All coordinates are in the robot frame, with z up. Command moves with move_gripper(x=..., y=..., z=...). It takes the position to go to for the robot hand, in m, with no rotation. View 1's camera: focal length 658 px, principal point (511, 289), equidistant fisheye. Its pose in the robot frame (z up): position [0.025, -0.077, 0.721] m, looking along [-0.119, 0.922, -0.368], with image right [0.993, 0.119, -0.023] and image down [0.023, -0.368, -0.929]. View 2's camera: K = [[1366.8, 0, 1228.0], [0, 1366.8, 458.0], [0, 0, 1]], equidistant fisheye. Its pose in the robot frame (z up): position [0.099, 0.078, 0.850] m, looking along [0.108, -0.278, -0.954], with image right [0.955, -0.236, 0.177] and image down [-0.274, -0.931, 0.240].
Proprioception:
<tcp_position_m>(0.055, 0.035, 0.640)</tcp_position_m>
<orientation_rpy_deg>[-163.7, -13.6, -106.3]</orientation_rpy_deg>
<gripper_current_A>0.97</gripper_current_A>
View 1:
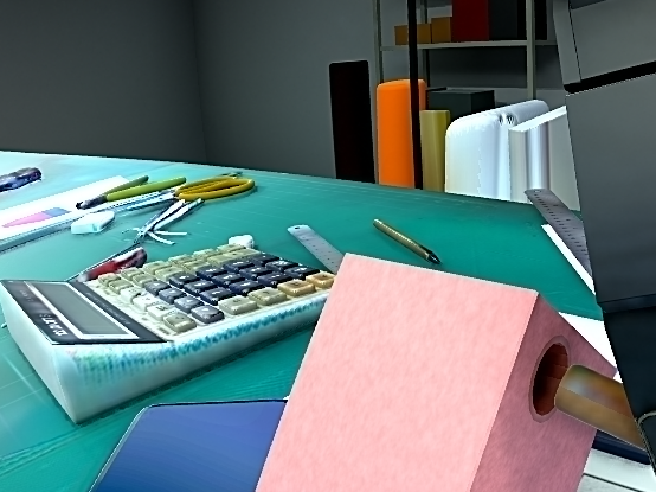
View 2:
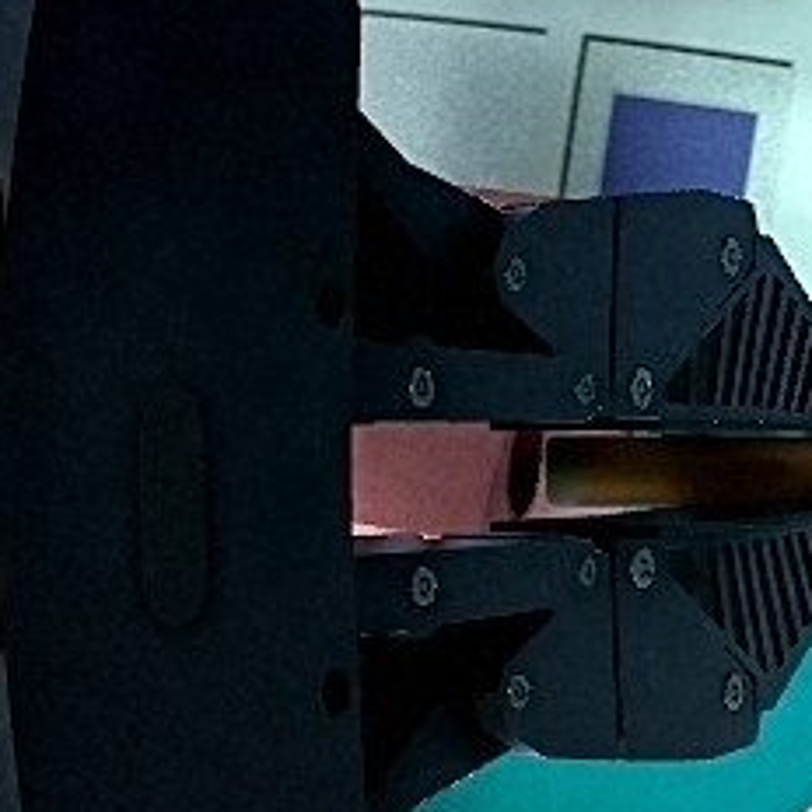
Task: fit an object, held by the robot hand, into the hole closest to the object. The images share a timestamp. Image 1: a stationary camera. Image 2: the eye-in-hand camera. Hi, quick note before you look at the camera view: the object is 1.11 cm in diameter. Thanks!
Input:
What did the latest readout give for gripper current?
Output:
0.97 A
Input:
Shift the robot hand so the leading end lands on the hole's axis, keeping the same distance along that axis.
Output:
move_gripper(x=0.055, y=0.036, z=0.640)
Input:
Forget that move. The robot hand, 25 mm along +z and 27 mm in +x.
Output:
move_gripper(x=0.082, y=0.035, z=0.665)
